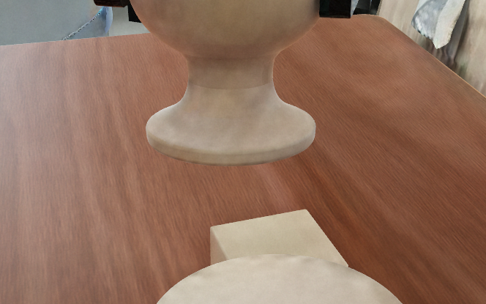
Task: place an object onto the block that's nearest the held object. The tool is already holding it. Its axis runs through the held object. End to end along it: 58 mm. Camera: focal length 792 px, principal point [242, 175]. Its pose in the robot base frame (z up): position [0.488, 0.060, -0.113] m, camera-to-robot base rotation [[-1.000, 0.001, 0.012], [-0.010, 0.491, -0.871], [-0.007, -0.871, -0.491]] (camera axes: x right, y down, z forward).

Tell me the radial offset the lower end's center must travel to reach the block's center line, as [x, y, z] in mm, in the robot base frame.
[-11.8, 1.7, 0.0]
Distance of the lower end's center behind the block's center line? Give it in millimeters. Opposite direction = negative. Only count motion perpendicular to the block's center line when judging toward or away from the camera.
1.7
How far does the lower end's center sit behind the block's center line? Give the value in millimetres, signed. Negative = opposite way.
1.7
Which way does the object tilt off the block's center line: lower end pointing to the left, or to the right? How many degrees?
0°
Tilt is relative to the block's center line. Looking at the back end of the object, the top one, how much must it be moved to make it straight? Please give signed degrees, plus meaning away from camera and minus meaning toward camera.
-7°
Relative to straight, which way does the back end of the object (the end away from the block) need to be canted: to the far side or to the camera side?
Camera side
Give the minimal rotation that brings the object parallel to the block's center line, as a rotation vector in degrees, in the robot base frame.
[-7, 0, 0]
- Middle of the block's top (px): [277, 244]
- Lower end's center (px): [231, 137]
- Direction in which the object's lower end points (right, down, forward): [0.01, 0.93, 0.38]
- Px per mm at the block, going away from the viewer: 2.1
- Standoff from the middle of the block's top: 30.7 mm
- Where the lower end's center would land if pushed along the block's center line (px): [232, 240]
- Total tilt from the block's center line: 7°
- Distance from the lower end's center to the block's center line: 11.9 mm
